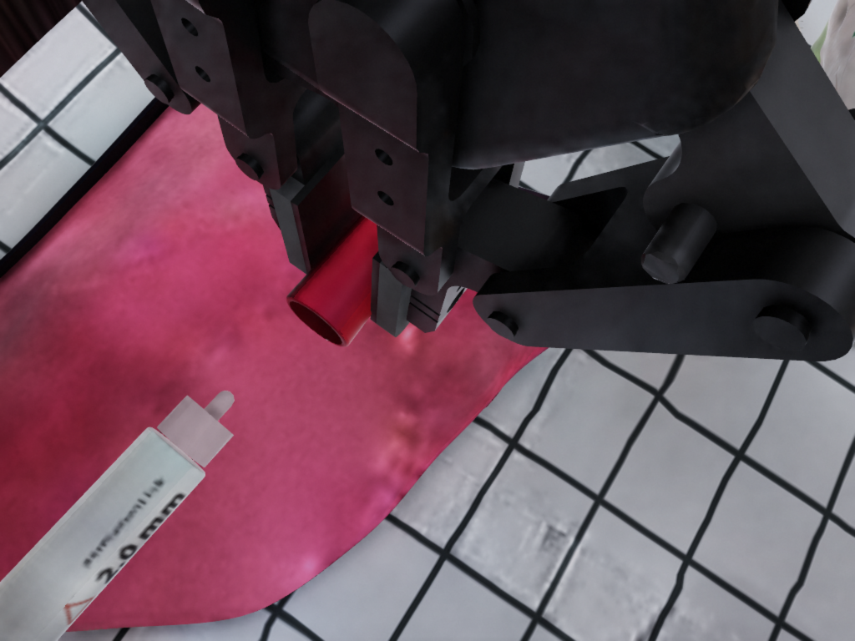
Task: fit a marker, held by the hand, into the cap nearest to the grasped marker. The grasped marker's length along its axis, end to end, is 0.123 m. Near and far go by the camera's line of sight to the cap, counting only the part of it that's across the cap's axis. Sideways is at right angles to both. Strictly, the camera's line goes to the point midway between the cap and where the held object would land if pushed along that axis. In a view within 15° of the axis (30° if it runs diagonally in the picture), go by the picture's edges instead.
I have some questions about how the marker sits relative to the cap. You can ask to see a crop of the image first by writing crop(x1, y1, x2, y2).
crop(0, 270, 360, 630)
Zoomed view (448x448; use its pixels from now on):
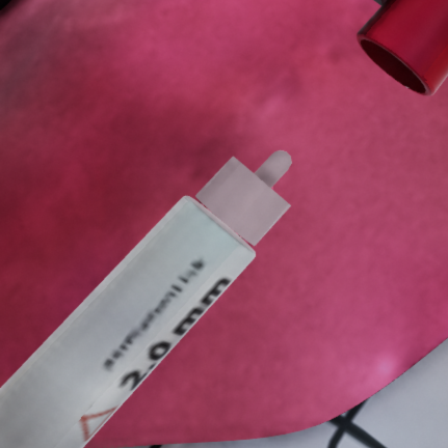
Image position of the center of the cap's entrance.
[393, 66]
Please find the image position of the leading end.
[288, 153]
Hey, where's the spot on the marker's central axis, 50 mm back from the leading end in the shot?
[56, 403]
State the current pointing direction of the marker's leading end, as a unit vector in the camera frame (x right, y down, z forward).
[0.62, -0.73, 0.28]
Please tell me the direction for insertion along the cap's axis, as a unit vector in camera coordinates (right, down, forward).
[0.58, -0.76, 0.31]
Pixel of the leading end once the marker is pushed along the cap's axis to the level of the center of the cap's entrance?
[369, 56]
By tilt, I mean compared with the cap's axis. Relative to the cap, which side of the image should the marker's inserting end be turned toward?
Left
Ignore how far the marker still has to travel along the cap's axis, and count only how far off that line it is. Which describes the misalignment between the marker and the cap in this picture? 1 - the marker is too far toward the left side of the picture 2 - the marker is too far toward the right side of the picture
1
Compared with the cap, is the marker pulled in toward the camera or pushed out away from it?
Pushed out
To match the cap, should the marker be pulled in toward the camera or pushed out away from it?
Pulled in
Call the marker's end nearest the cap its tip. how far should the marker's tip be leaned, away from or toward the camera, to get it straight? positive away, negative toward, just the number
+2°
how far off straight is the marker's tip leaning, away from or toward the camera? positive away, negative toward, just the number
-2°
